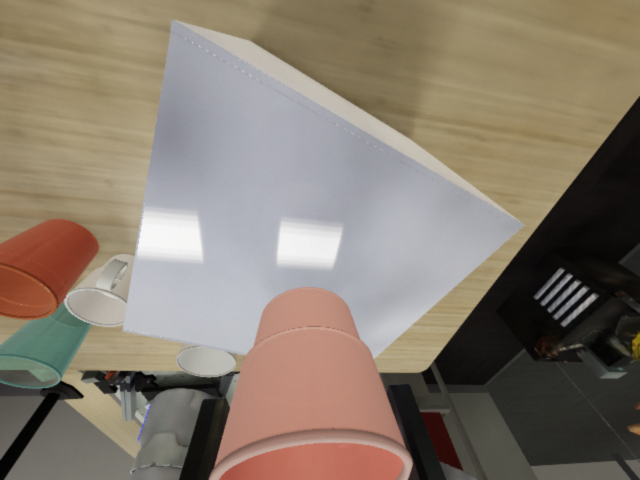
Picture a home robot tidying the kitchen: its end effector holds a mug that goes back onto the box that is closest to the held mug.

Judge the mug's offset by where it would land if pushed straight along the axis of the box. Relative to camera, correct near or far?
Near

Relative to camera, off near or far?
Far

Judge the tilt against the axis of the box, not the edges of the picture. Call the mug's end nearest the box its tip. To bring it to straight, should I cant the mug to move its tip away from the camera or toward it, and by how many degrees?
Tip toward the camera, 5°

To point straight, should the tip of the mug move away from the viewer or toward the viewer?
toward

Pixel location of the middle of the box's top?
(306,282)

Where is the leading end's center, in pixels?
(306,319)

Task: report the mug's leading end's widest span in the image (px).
89 px

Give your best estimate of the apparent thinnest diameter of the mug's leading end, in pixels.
62 px

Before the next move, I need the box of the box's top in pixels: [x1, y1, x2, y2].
[121, 17, 526, 376]

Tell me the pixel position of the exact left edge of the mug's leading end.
(261,322)

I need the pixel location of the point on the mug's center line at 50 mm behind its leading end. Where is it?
(311,426)

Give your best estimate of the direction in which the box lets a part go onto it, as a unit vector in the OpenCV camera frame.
[-0.08, -0.59, 0.81]

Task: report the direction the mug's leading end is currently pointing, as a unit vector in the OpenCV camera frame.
[-0.08, -0.51, 0.86]

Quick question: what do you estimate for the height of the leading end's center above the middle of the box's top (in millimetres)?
16.0 mm

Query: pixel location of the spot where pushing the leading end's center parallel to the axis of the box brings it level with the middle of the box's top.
(305,296)
